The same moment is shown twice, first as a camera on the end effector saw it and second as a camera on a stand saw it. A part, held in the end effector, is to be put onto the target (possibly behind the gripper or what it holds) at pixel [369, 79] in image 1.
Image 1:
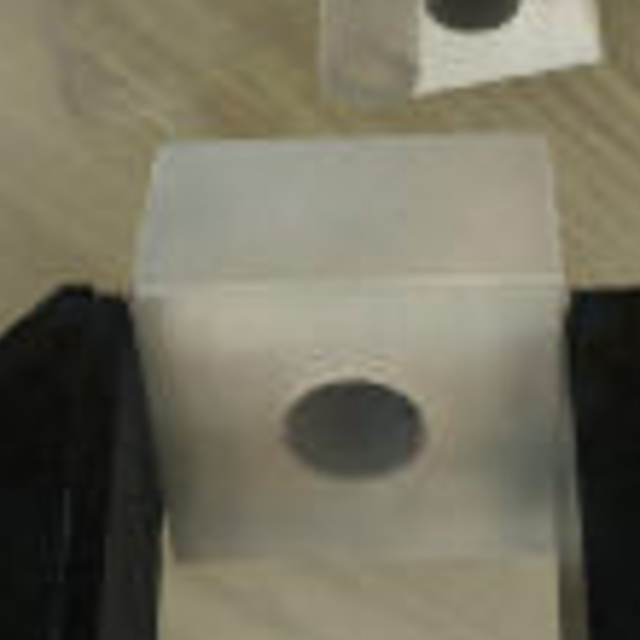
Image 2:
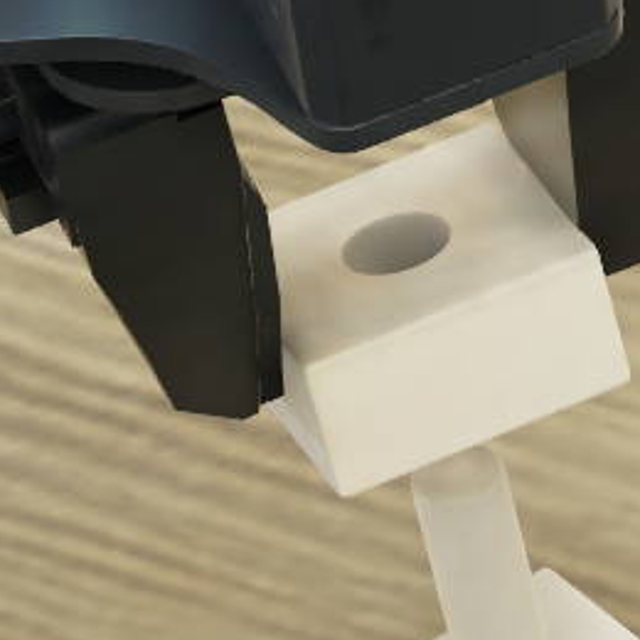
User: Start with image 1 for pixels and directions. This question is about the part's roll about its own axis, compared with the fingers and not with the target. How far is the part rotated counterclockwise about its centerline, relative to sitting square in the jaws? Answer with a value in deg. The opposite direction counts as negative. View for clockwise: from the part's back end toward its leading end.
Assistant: 1
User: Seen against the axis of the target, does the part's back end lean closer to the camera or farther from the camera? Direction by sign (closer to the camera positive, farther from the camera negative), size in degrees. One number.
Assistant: 11
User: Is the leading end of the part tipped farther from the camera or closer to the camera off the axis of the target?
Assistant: farther
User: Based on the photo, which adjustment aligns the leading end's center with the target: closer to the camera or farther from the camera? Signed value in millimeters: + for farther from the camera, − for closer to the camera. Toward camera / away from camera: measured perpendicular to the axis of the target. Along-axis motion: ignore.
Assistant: -4.0
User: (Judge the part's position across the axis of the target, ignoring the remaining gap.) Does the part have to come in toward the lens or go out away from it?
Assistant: in
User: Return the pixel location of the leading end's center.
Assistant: (360, 270)
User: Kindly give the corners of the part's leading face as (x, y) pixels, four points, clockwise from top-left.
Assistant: (156, 138), (546, 125), (545, 391), (191, 401)
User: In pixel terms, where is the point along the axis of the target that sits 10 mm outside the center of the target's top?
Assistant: (366, 176)
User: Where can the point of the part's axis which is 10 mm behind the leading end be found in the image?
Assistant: (357, 374)
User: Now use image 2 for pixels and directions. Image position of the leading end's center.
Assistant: (435, 375)
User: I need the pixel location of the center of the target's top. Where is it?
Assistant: (455, 472)
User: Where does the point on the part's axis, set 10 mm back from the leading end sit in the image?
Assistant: (410, 287)
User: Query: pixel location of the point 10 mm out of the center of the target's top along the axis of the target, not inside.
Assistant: (436, 396)
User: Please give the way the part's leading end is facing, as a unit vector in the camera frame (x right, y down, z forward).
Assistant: [0.22, 0.83, 0.51]
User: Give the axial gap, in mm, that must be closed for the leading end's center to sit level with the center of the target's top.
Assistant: 16.2 mm
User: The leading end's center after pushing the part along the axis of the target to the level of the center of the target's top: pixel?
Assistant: (466, 498)
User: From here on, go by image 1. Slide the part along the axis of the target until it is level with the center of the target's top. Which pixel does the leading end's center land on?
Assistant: (365, 107)
